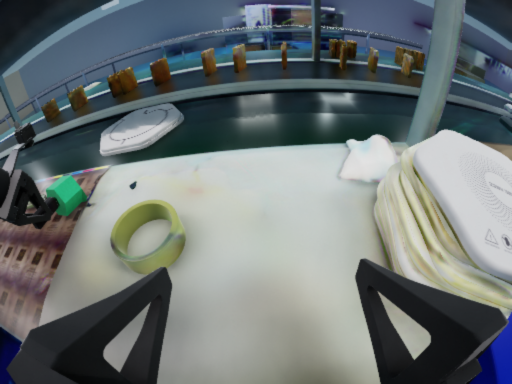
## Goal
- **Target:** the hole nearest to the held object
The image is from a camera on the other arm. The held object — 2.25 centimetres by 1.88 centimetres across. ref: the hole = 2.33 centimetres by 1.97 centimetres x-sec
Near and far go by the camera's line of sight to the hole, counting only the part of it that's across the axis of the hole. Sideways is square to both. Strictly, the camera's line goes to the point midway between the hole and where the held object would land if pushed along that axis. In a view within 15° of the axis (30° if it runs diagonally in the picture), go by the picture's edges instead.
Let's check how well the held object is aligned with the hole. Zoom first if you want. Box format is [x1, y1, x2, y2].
[10, 140, 110, 240]
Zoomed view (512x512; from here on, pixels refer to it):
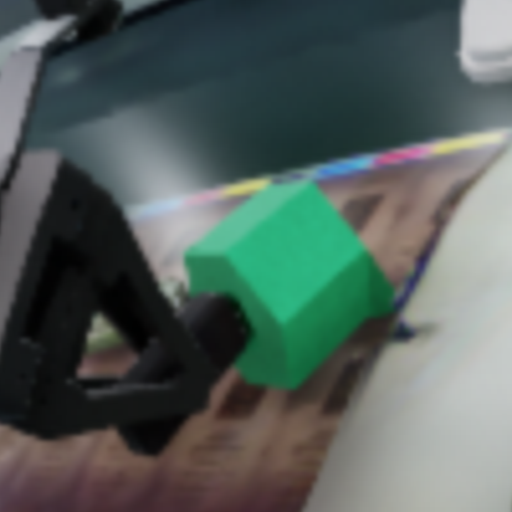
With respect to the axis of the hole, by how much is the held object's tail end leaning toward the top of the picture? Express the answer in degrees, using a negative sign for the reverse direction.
-5
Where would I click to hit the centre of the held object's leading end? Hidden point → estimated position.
(226, 314)
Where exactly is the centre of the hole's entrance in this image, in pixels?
(236, 322)
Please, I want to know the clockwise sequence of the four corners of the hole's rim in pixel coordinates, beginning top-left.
(207, 292), (235, 293), (265, 352), (237, 350)
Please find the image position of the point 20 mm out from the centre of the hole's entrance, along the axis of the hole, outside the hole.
(198, 358)
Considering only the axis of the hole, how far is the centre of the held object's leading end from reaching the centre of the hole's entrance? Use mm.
1.2 mm
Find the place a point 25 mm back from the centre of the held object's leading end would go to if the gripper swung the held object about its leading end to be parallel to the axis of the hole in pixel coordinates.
(179, 359)
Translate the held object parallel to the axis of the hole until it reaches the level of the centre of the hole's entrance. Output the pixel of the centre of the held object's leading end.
(229, 312)
